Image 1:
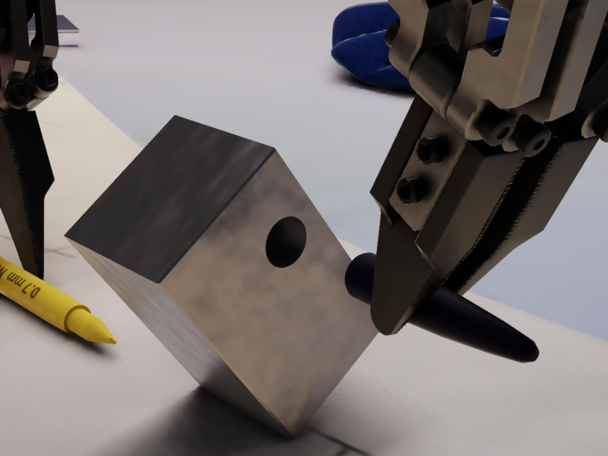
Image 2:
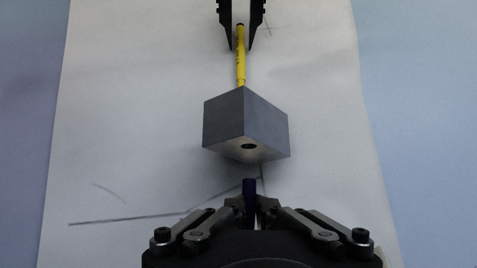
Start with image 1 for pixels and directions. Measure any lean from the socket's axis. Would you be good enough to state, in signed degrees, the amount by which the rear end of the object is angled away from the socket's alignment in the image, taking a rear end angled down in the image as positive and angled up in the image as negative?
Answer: +2°
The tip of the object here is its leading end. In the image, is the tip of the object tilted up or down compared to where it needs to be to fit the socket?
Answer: up
